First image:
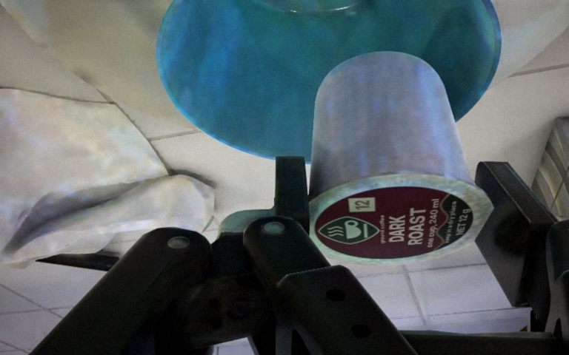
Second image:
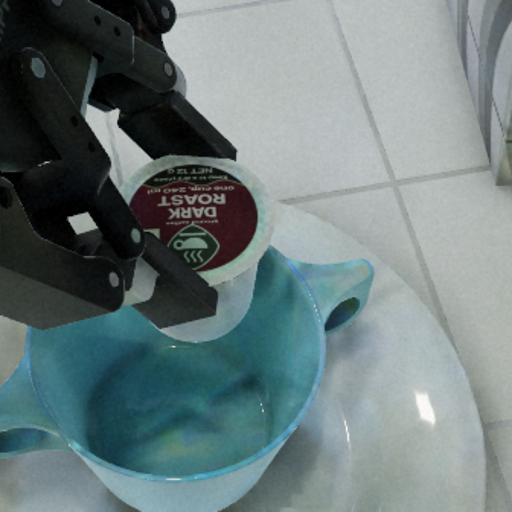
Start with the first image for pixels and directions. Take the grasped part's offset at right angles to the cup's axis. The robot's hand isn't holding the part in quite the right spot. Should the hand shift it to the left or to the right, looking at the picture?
It should shift it to the left.
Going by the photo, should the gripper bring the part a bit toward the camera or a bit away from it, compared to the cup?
A bit toward the camera, 7.3 mm.
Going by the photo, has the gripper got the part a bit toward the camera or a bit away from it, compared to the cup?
A bit away from the camera, 7.3 mm.
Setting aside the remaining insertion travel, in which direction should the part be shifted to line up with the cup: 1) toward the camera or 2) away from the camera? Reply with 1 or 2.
1
